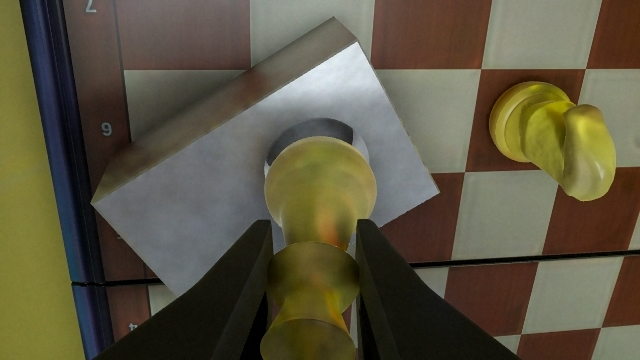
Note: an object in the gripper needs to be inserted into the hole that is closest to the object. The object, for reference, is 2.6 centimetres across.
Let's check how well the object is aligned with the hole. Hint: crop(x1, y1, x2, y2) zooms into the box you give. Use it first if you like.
crop(190, 10, 540, 360)
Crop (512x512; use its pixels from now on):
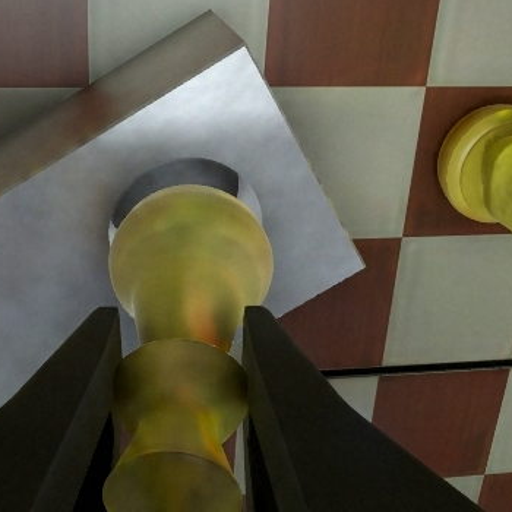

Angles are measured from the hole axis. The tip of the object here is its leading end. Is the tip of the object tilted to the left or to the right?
The tip is tilted to the right.

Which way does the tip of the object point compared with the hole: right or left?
Right

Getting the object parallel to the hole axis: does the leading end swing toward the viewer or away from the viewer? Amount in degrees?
Away, 5°

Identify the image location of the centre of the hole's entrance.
x=186, y=231

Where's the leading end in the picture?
x=192, y=248

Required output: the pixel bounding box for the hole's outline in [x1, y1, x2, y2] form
[109, 157, 262, 299]

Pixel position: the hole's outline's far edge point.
x=209, y=294

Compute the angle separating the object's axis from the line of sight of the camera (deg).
34°

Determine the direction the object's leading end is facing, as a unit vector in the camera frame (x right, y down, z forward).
[0.05, -0.56, 0.83]

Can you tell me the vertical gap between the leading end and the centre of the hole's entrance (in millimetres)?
8 mm

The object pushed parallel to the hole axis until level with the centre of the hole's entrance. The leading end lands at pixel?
x=185, y=229

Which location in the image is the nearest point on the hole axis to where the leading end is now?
x=193, y=249
